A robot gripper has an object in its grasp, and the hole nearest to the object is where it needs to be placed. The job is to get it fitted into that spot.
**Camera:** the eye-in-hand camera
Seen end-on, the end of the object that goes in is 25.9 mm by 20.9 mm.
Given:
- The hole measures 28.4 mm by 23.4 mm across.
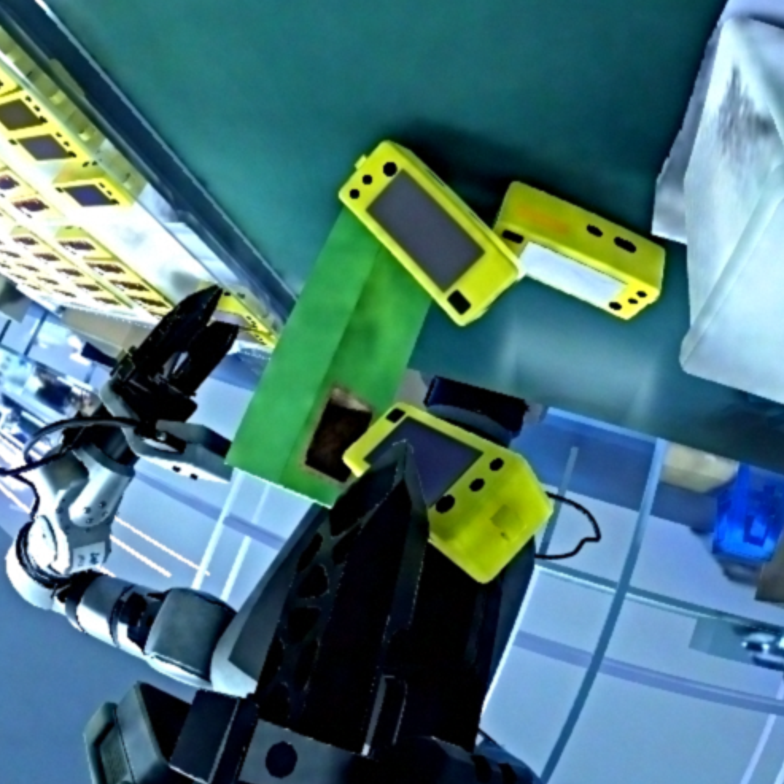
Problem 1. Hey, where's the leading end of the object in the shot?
(386, 448)
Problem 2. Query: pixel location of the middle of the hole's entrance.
(340, 436)
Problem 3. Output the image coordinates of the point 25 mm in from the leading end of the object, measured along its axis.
(426, 474)
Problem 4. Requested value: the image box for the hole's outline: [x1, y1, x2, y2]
[302, 386, 374, 484]
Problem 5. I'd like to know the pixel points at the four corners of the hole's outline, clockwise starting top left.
(334, 386), (374, 413), (346, 484), (302, 463)
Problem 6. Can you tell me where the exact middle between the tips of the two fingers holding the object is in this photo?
(432, 470)
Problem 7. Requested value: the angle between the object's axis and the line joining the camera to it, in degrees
32
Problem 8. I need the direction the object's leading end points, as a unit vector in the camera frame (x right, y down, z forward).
[-0.41, -0.20, 0.89]
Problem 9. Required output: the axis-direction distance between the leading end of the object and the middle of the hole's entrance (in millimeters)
23.1
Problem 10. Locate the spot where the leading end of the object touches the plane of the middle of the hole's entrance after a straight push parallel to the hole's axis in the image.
(337, 436)
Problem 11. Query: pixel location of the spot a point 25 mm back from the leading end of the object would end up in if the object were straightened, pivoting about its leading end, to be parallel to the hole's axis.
(450, 463)
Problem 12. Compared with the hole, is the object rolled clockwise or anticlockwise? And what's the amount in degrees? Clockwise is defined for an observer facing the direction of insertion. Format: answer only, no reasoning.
18° clockwise
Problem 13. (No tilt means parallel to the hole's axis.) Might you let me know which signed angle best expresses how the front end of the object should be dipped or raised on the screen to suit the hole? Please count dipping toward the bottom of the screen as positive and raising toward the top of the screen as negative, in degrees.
+10°
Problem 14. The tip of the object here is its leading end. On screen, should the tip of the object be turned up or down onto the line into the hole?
down
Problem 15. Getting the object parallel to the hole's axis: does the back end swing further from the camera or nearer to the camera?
Further
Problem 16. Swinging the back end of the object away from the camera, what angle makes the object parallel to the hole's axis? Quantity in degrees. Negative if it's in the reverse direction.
19
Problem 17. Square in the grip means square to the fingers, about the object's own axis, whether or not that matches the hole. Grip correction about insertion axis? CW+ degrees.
-5°
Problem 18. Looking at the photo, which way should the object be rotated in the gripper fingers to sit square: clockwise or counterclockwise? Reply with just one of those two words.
counterclockwise
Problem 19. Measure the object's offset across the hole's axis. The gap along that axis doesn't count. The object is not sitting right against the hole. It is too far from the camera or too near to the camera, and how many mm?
Too near to the camera, by 1.7 mm.
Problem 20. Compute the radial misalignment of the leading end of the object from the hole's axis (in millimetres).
1.7
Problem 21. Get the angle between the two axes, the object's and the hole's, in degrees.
21
